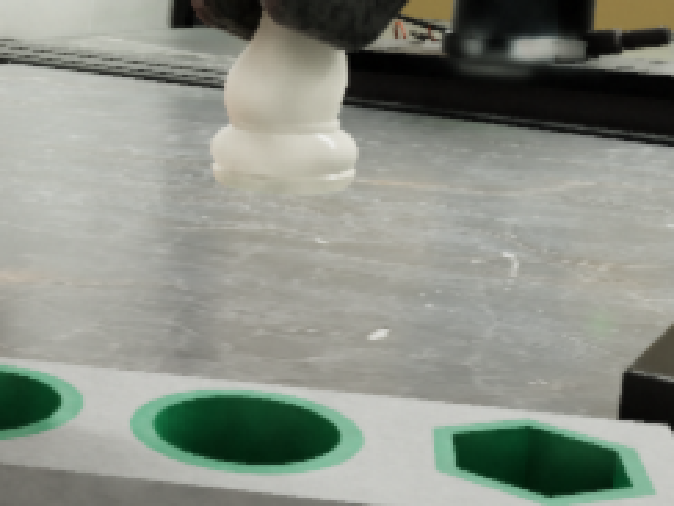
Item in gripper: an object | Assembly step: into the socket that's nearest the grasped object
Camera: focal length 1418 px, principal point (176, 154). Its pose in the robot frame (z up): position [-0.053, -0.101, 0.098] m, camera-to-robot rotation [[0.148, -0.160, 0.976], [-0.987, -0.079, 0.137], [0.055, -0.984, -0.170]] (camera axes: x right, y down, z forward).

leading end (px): (282, 182)
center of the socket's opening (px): (246, 428)
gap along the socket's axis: 30.7 mm
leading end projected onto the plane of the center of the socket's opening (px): (266, 415)

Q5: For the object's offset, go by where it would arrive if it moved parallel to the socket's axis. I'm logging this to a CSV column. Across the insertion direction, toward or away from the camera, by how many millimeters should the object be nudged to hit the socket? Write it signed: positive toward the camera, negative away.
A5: 5.4

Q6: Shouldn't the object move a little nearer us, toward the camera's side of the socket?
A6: Yes

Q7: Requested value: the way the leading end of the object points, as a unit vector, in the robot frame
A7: [0.00, -0.03, -1.00]

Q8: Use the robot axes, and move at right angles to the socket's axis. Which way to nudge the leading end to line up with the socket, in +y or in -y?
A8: +y

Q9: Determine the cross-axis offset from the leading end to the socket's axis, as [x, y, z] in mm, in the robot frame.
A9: [-5.5, 2.1, 0.0]

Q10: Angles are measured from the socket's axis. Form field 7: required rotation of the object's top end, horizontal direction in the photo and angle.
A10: Right, 2°

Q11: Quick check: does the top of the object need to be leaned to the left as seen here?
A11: No.

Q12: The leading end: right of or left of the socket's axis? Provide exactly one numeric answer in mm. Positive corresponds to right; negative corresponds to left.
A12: 2.4

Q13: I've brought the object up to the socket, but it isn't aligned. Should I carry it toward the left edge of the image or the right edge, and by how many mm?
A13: The left edge, 2.4 mm
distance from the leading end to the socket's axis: 5.9 mm
